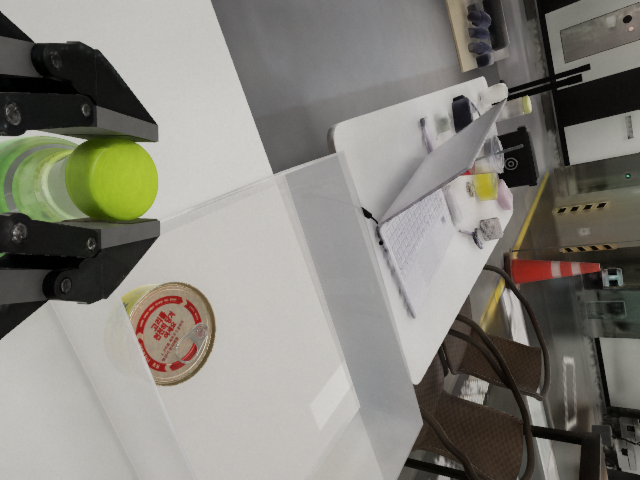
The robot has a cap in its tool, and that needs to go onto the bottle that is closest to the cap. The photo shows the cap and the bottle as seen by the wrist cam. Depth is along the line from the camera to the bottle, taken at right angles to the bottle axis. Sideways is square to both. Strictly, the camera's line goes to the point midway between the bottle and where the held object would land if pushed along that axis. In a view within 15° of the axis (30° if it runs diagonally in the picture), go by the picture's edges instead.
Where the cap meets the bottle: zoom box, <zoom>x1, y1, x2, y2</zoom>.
<zoom>20, 120, 170, 270</zoom>
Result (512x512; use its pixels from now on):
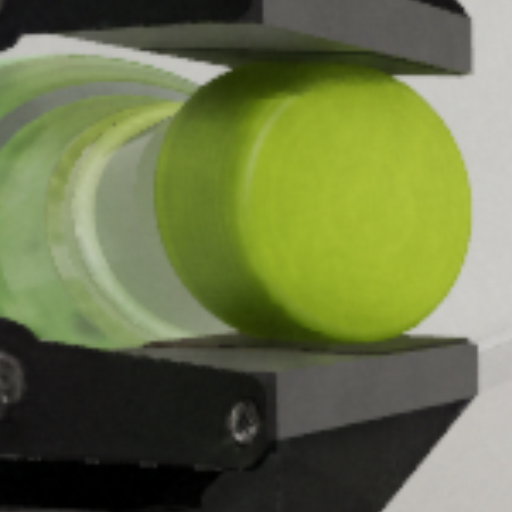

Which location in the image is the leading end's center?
x=290, y=204

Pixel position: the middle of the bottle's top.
x=262, y=210

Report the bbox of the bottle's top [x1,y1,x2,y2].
[134, 96, 374, 325]

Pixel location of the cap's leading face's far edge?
x=395, y=156

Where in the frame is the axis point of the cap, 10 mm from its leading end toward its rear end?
x=354, y=206

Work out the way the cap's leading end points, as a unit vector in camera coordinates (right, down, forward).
[-0.90, -0.08, 0.43]

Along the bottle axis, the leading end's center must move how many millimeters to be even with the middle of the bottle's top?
6.5 mm

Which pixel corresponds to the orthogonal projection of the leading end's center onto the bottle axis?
x=290, y=199

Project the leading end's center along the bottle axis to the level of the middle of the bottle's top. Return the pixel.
x=262, y=215

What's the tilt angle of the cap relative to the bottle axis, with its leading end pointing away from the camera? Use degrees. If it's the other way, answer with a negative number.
-5.6

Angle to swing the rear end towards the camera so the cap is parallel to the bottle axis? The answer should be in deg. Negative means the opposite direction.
5.6

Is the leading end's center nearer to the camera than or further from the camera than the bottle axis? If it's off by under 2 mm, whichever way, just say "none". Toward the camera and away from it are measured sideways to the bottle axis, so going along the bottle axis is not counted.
none

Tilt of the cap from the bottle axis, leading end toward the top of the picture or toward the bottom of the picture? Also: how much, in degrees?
Up, 15.2°
